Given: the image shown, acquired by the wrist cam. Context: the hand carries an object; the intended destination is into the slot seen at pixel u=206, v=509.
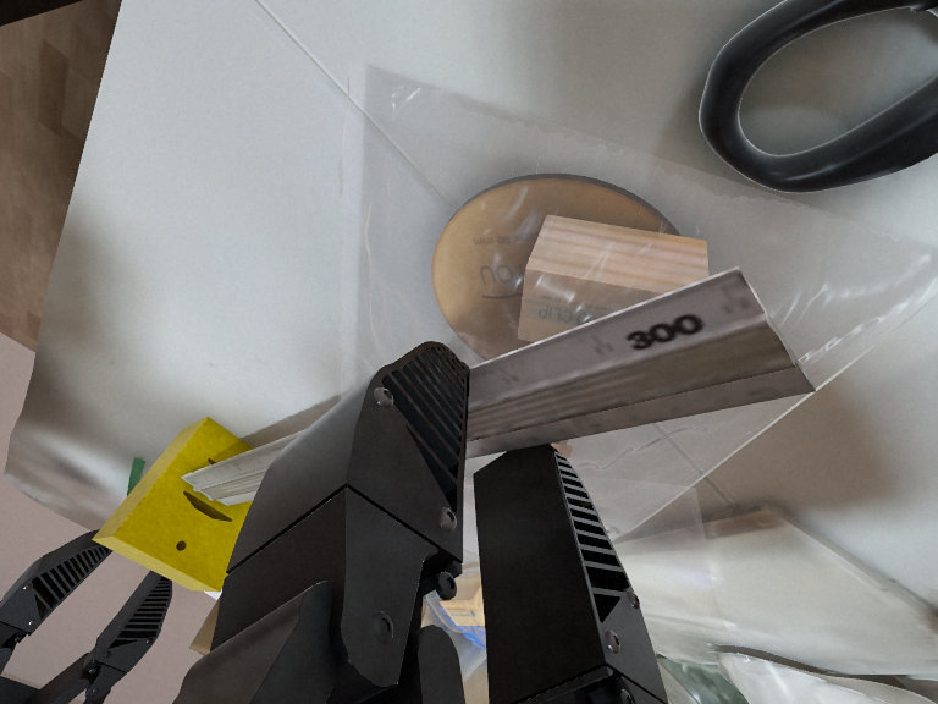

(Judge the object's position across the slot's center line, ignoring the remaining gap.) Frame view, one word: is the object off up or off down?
up

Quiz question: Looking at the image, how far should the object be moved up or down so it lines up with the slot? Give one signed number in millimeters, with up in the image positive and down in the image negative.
-9.8 mm

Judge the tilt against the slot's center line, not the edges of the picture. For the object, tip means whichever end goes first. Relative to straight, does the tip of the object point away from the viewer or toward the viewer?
away

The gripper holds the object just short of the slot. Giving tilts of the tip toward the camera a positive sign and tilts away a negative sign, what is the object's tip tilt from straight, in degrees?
-3°

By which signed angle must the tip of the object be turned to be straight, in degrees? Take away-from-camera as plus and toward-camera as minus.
-3°

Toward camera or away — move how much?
1.0 mm away from the camera.
